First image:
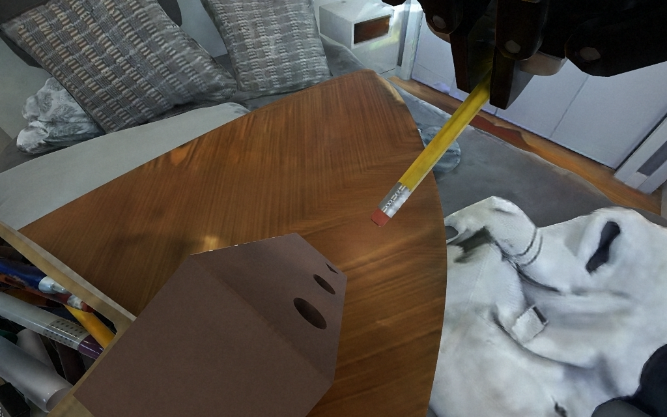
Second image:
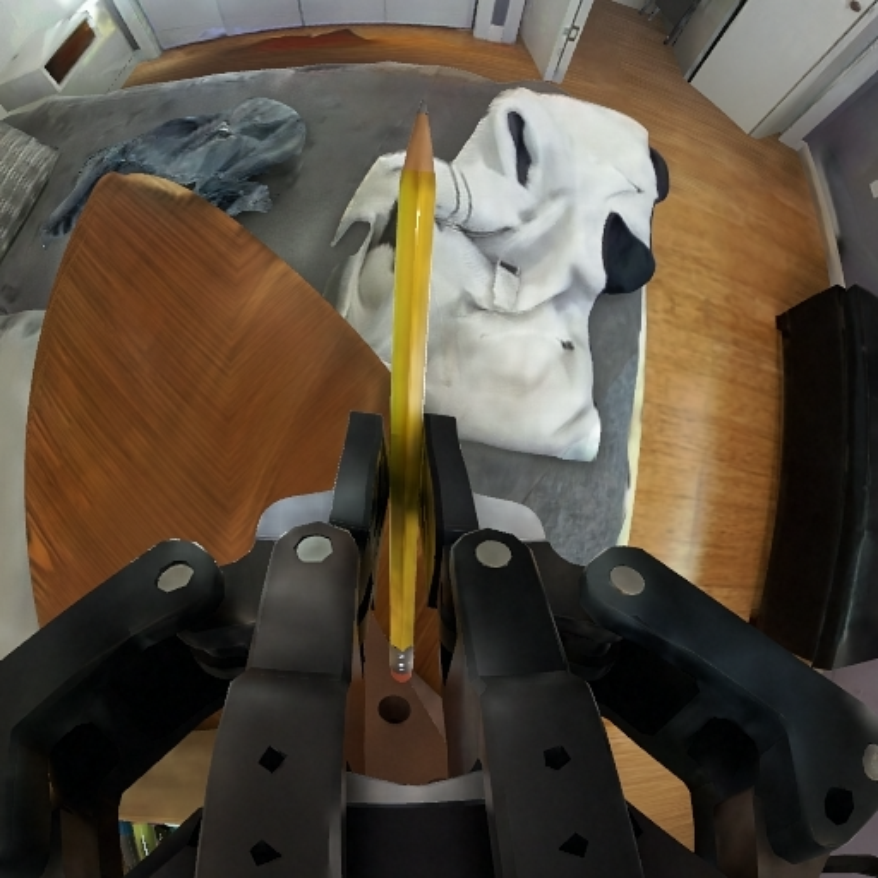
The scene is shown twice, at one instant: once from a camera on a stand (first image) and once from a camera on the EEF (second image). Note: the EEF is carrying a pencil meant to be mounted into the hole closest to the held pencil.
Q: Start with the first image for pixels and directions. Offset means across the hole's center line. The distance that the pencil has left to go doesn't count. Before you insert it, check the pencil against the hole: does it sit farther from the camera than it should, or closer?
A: Closer
